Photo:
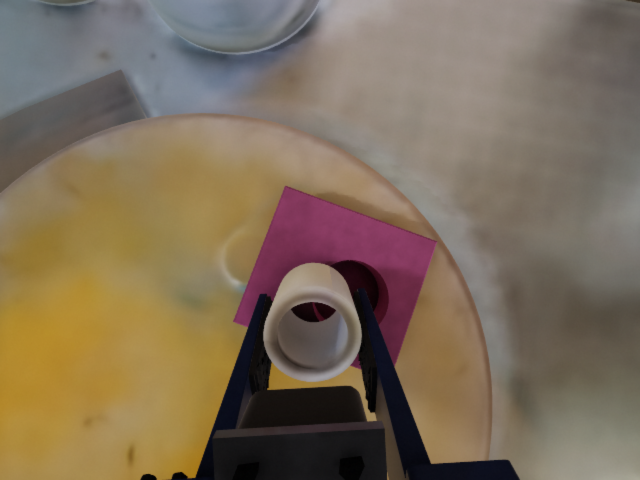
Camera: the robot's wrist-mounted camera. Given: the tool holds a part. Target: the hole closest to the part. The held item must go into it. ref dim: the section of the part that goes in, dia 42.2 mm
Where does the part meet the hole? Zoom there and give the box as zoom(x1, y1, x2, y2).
zoom(150, 110, 440, 400)
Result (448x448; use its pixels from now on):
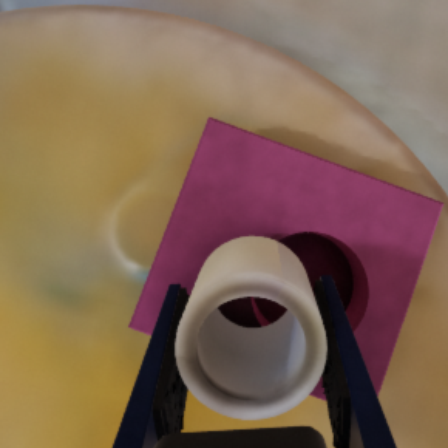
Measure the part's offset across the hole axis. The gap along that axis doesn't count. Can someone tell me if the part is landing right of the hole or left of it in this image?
It's landing left of it.
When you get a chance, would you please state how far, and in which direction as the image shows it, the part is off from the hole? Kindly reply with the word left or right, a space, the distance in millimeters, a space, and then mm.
left 22.0 mm
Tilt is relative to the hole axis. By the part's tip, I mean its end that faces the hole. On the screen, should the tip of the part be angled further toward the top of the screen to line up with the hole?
No
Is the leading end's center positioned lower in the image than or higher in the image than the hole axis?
higher
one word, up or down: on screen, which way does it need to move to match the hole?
down
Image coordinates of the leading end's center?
[253, 289]
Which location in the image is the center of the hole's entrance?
[309, 291]
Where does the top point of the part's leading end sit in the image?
[253, 235]
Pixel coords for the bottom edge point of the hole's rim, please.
[310, 351]
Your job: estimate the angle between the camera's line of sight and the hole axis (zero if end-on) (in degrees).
10
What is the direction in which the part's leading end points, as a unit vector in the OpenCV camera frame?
[-0.01, -0.16, 0.99]
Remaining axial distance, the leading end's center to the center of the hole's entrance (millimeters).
Can't tell exactly from nearly end-on: roughly 0 to 17 mm. A side view would settle it.
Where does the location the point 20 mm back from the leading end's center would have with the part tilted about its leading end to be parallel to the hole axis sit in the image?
[252, 297]
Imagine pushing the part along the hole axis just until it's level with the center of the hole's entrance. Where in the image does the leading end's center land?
[253, 288]
